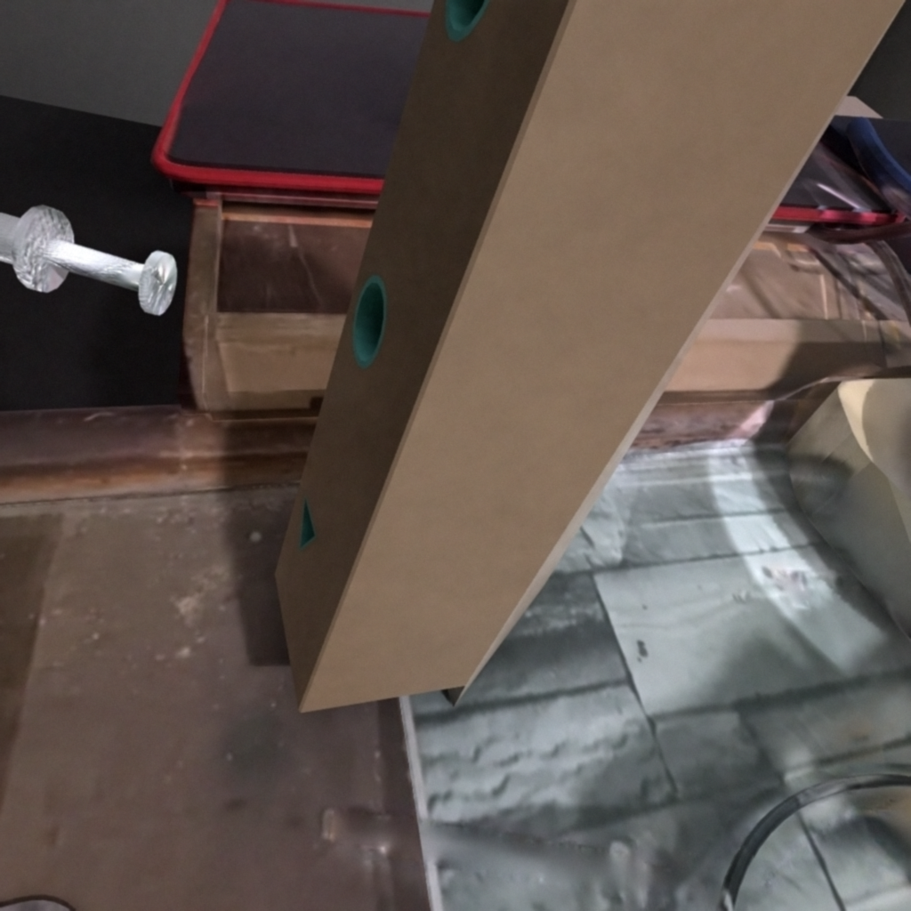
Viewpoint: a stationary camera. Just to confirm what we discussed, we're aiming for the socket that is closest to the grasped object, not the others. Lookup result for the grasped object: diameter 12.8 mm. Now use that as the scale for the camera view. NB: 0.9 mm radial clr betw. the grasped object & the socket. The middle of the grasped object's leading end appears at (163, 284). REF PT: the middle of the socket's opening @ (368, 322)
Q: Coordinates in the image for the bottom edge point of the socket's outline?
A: (362, 361)
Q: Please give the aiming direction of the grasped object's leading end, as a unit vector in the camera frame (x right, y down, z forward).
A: [0.96, 0.26, 0.14]
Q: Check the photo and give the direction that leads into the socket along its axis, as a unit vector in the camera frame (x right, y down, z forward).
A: [0.87, 0.06, 0.49]
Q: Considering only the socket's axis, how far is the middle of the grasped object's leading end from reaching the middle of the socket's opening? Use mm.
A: 35 mm
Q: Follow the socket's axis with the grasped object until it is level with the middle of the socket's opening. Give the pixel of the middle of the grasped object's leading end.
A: (368, 322)
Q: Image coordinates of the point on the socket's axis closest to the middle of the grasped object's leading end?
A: (163, 284)
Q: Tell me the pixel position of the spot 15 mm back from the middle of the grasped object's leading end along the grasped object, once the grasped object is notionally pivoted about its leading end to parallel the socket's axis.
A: (49, 264)
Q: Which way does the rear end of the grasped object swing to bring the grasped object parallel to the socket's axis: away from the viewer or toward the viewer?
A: toward
